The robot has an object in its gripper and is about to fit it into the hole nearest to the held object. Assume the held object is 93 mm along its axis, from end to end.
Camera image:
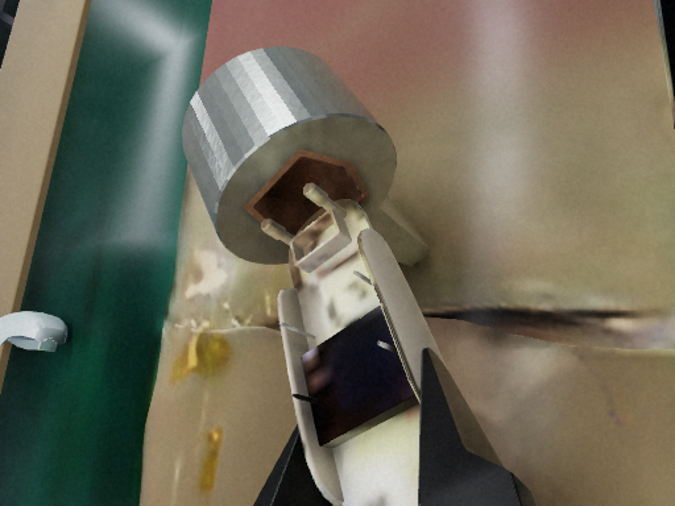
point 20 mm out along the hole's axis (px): [341, 249]
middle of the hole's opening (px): [312, 201]
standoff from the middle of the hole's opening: 0.3 cm
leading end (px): [317, 213]
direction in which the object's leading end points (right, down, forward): [-0.24, -0.72, 0.65]
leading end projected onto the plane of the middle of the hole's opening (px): [312, 205]

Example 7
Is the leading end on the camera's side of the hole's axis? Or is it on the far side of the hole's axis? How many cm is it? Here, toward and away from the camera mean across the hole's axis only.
0.2 cm to the far side

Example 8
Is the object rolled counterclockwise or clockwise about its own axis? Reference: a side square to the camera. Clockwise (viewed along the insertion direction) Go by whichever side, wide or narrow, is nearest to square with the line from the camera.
counterclockwise

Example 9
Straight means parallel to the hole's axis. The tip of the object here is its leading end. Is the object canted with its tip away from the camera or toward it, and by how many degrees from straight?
Tip away from the camera, 11°

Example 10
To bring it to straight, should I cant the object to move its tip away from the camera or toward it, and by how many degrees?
Tip toward the camera, 11°
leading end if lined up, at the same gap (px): [317, 209]

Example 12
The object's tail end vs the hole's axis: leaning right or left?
left

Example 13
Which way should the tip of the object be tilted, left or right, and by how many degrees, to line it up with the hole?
Left, 9 degrees
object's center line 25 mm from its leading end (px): [337, 274]
